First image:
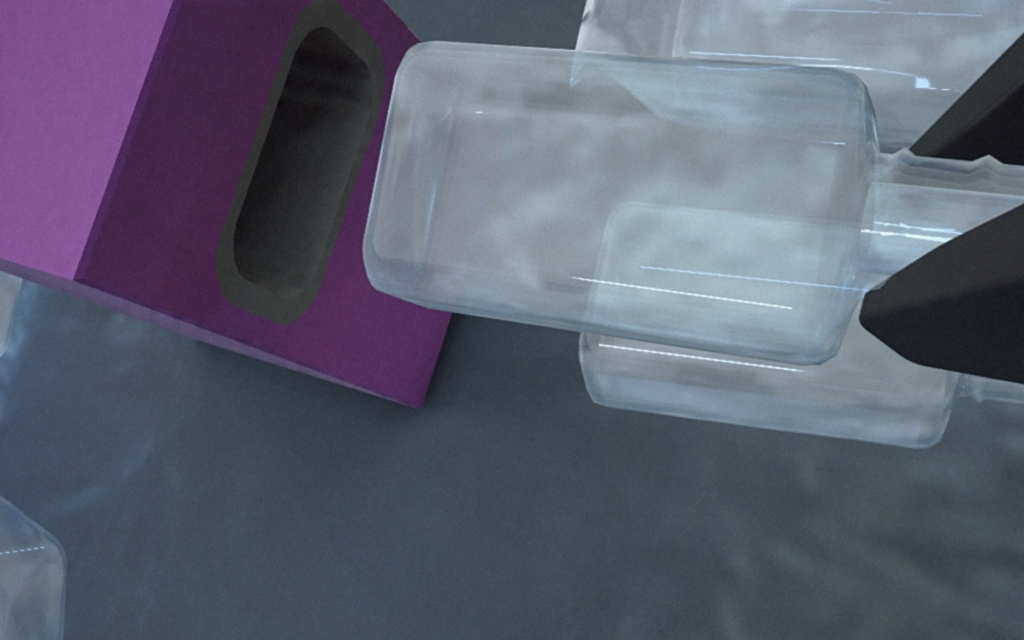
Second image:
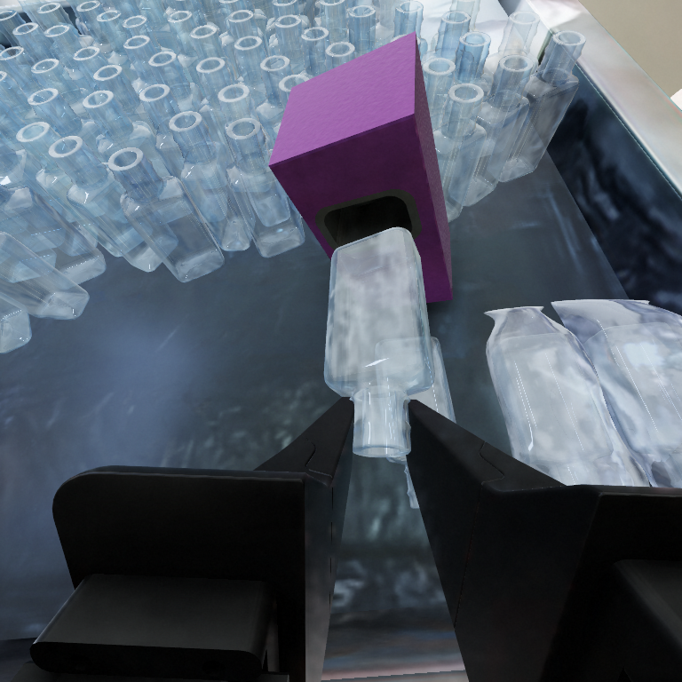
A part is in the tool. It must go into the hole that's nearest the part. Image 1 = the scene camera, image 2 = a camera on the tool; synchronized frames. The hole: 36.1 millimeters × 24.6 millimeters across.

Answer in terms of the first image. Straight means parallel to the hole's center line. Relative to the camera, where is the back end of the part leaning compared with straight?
Toward the camera
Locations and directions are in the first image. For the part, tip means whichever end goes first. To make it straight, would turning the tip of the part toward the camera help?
Yes
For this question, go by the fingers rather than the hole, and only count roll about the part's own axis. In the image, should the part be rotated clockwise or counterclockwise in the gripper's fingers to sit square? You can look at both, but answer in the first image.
clockwise
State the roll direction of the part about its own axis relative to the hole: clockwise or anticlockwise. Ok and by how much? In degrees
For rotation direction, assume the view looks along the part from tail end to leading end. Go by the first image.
4° anticlockwise
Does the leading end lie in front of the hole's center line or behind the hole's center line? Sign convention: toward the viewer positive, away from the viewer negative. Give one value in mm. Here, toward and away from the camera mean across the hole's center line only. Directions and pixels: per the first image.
-4
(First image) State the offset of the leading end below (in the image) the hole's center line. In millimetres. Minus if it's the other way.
-2
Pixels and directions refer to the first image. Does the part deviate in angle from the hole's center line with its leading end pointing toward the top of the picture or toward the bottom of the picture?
Down
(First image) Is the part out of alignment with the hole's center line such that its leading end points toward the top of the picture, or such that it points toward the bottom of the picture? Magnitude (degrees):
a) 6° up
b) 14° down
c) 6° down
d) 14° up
c
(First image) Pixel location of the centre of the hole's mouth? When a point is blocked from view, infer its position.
(307, 166)
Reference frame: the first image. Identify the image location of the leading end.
(409, 175)
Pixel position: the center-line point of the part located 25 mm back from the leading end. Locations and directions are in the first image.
(577, 194)
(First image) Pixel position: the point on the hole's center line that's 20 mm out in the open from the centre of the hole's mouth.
(435, 198)
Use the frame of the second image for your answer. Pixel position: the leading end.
(375, 254)
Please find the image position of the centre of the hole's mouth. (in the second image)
(368, 225)
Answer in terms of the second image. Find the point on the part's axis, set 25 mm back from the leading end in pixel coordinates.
(376, 301)
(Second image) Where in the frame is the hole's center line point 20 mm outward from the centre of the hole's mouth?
(364, 262)
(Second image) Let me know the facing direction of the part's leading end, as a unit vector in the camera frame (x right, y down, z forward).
[0.03, -0.86, 0.51]
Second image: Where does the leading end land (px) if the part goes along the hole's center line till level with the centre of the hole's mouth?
(377, 230)
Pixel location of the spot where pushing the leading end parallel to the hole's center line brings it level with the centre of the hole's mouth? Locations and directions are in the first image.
(325, 154)
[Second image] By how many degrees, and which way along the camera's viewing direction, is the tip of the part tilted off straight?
5° away from the camera
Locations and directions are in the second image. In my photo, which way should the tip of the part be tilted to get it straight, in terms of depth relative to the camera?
Toward the camera
